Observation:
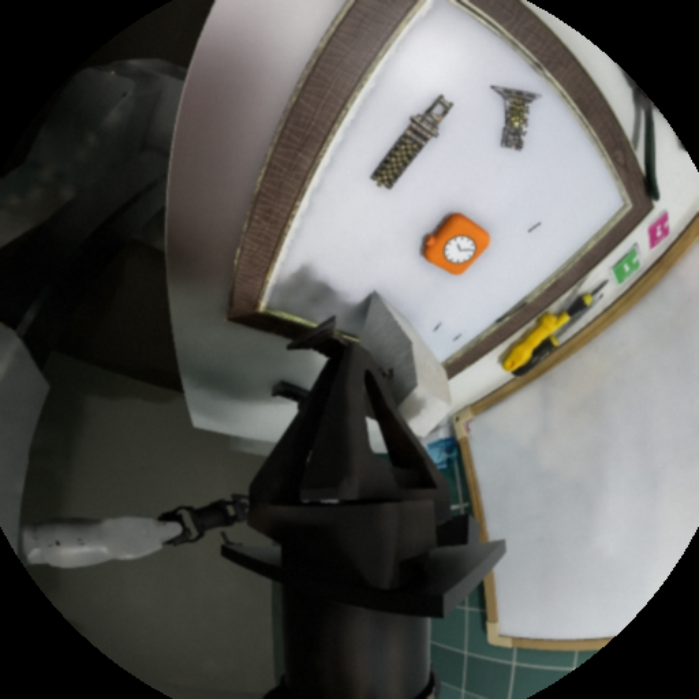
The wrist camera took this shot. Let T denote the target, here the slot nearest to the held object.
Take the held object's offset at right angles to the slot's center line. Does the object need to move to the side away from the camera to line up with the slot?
Yes
